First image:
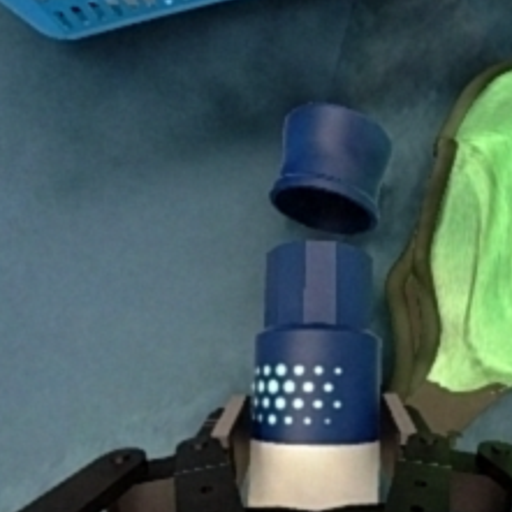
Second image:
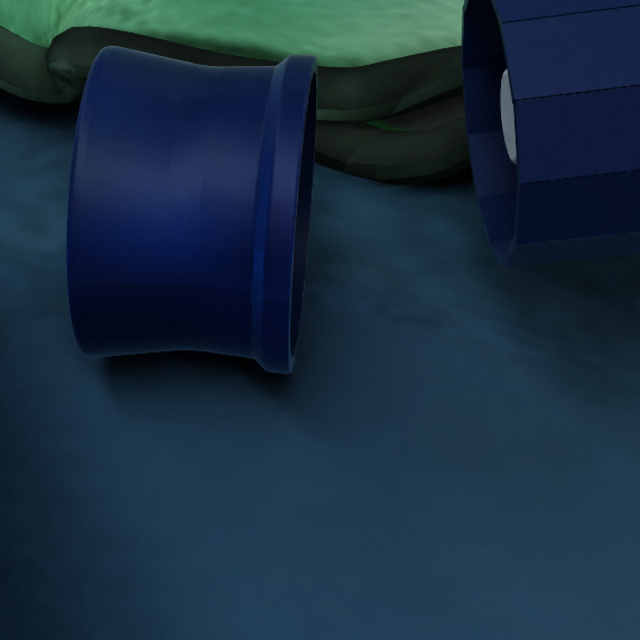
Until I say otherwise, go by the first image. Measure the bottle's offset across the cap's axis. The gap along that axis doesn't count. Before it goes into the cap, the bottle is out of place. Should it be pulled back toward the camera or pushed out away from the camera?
Pushed out
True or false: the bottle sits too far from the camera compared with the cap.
False
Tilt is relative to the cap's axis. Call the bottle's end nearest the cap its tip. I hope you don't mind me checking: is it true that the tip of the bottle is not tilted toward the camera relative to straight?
Yes
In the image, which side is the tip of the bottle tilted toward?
Left
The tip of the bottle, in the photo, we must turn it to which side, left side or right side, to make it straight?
right
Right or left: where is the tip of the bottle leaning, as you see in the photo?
left
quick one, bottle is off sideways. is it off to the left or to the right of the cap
to the right
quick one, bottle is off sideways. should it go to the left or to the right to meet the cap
to the left
